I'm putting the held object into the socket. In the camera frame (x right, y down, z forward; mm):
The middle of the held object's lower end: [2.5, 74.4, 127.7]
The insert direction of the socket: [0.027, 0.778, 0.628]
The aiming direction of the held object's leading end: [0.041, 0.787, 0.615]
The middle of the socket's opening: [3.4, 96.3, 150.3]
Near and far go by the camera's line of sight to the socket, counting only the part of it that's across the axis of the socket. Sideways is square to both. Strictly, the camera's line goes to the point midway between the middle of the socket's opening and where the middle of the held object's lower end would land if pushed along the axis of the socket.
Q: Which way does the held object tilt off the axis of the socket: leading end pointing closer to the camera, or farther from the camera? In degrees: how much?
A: closer, 1°
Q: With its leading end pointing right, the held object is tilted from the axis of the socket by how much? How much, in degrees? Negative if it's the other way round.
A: +1
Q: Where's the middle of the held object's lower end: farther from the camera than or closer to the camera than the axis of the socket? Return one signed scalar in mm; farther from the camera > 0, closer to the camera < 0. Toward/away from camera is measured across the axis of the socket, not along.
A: -3.9
